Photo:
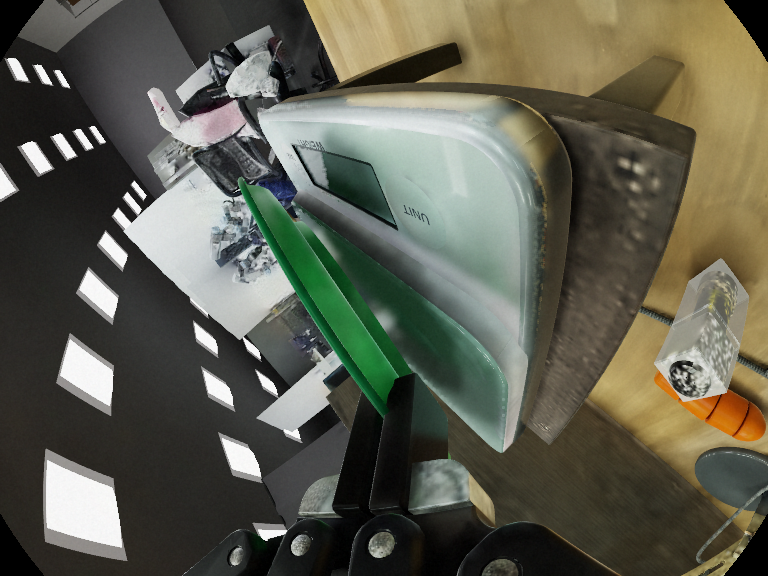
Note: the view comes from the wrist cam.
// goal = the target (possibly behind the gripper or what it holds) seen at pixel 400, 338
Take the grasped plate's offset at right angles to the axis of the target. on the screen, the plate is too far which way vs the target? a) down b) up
b
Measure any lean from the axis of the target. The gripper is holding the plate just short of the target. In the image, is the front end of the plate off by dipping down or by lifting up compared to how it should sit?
down
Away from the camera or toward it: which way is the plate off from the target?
toward
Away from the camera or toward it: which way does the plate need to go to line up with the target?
away
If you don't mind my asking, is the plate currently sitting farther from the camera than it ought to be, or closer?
closer
